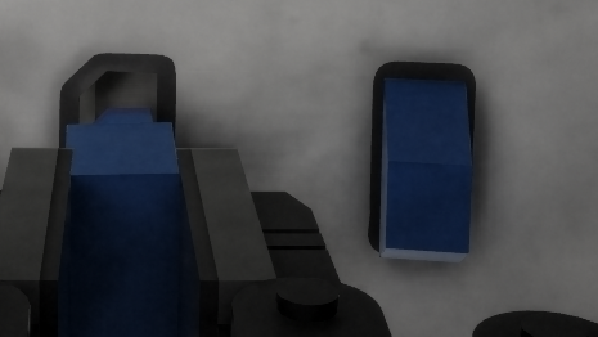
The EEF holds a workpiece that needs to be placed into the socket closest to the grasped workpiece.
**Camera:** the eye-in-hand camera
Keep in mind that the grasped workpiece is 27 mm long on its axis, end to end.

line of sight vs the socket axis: 17°
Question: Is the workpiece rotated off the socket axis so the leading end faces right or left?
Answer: left
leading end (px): [119, 177]
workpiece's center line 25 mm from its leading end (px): [122, 260]
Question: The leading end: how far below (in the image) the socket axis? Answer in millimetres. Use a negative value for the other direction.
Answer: 4
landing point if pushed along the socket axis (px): [121, 174]
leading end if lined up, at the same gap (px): [114, 148]
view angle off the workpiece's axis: 20°
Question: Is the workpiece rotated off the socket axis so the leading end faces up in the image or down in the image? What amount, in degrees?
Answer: up, 5°
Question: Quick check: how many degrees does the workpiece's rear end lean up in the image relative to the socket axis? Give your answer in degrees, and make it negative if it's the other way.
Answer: -5
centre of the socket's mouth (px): [116, 145]
